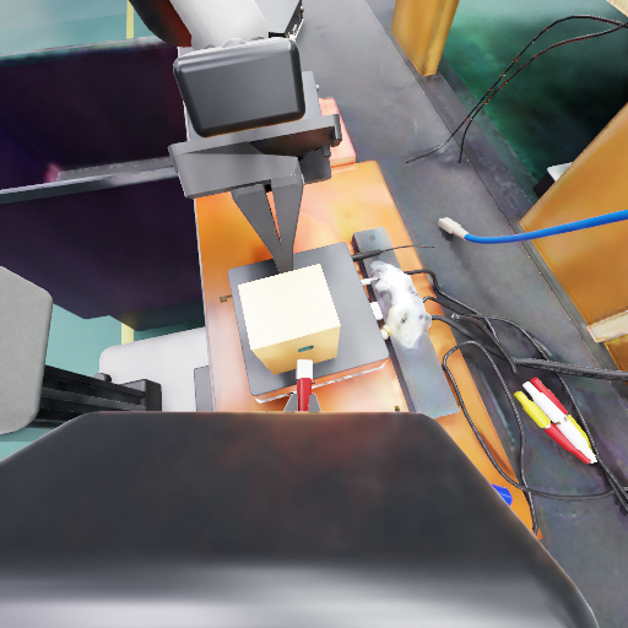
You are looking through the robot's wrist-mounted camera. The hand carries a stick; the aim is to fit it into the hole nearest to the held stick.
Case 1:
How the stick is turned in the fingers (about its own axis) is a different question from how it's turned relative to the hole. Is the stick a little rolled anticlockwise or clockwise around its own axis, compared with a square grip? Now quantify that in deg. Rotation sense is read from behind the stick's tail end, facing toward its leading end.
Can't tell exactly from this view: somewhere between 26° clockwise and 14° anticlockwise. A closer look or another angle would help.
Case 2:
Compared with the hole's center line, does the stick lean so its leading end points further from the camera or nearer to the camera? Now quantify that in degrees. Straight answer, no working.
Further, 1°
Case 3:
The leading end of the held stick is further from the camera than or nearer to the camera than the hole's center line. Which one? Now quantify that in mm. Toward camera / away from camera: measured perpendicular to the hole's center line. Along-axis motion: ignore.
Unclear from this view: probably between 8.0 mm nearer and 3.0 mm further. A closer look or another angle would help.
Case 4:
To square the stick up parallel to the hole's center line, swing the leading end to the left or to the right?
Left
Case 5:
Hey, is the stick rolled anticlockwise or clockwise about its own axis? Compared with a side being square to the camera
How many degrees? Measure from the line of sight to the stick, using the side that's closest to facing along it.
Hard to tell from this view: somewhere between 50° clockwise and 11° clockwise. I'd look again from closer, or from another side.
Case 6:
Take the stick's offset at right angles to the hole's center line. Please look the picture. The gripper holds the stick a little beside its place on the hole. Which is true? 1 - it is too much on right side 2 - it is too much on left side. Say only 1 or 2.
2
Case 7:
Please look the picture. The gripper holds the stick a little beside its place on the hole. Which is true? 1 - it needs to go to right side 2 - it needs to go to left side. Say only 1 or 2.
1
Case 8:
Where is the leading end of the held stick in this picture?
[304, 360]
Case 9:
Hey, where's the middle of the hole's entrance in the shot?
[305, 348]
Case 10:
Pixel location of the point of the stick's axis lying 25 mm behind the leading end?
[303, 408]
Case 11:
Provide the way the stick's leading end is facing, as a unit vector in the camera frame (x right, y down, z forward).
[0.00, -0.92, 0.39]
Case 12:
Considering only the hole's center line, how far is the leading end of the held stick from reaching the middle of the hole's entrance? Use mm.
8.0 mm
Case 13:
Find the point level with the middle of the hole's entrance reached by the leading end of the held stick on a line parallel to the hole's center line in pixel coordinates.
[301, 347]
